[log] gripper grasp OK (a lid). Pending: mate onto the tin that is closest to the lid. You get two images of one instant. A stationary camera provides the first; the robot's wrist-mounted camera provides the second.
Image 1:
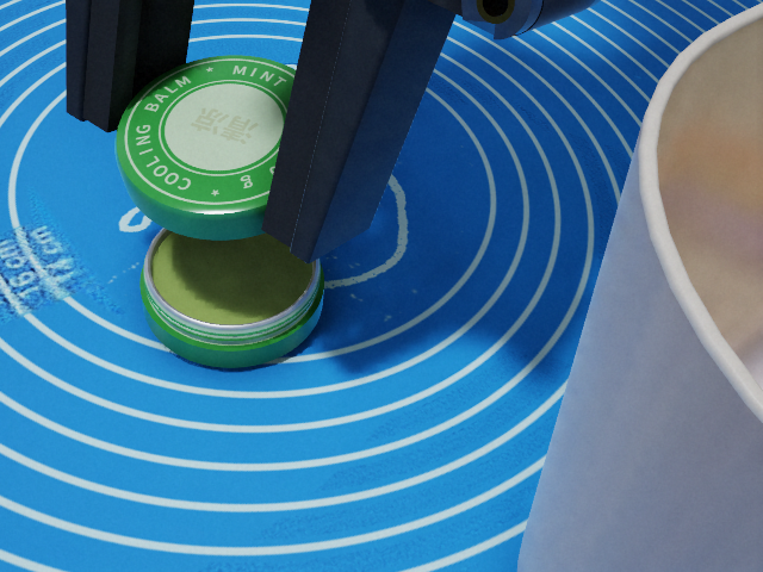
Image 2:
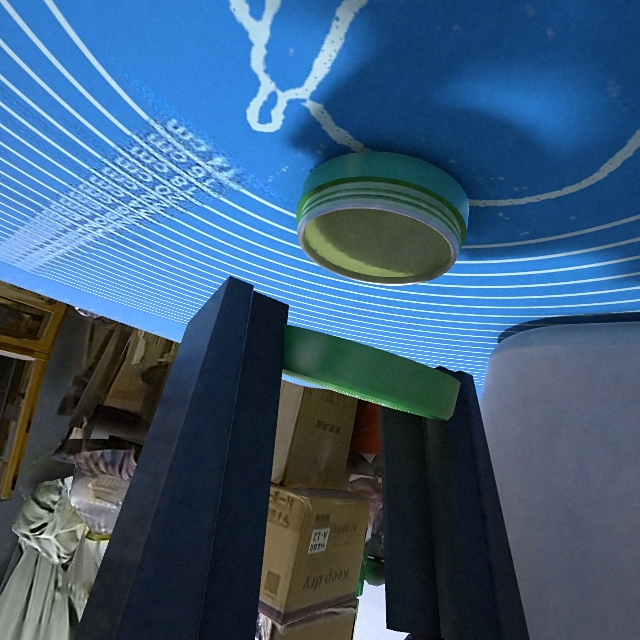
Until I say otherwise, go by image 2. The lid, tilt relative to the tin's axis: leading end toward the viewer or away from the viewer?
Toward
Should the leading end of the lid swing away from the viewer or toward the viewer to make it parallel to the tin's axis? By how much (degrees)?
8 degrees away
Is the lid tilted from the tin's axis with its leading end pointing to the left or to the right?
Right
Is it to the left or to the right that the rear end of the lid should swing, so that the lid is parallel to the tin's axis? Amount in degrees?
6 degrees right
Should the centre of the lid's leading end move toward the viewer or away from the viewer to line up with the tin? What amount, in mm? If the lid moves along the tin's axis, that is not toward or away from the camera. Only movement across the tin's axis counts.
5 mm away
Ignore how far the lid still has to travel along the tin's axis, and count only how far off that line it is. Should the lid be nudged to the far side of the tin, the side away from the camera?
Yes
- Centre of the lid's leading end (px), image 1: (230, 154)
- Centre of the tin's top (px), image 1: (232, 260)
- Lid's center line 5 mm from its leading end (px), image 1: (227, 139)
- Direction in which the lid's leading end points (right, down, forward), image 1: [0.00, 0.55, 0.83]
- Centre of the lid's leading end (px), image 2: (354, 353)
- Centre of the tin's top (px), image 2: (374, 253)
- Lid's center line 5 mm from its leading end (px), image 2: (347, 375)
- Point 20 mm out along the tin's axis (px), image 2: (360, 326)
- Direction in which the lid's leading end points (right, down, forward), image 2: [0.29, -0.94, 0.15]
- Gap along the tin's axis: 28 mm
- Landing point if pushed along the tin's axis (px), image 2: (374, 243)
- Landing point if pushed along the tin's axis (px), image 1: (233, 244)
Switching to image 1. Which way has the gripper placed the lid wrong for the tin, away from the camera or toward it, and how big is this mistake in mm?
Away from the camera, 5 mm.
